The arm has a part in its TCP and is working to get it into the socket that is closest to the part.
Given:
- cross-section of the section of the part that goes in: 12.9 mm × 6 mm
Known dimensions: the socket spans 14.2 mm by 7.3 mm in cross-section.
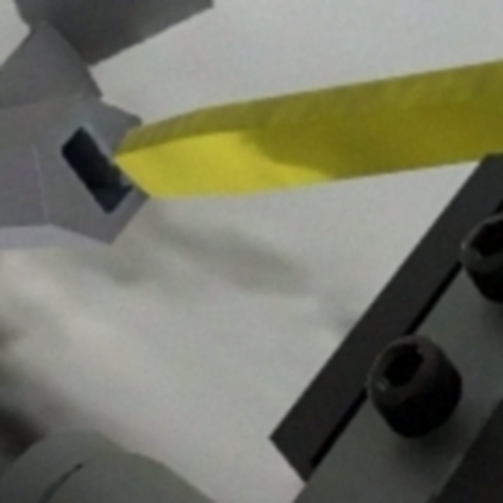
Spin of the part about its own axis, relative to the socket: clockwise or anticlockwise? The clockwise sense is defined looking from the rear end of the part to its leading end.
anticlockwise
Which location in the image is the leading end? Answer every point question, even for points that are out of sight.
[138, 163]
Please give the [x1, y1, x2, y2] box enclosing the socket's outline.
[57, 119, 135, 217]
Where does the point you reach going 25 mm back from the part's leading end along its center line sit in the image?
[243, 148]
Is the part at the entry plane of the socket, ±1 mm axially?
no
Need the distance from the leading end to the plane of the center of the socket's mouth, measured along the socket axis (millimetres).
11 mm
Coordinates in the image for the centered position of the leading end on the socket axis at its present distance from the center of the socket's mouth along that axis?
[137, 163]
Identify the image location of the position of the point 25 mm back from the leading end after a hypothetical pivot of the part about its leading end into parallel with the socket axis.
[244, 150]
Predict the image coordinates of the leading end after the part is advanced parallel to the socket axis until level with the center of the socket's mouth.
[97, 168]
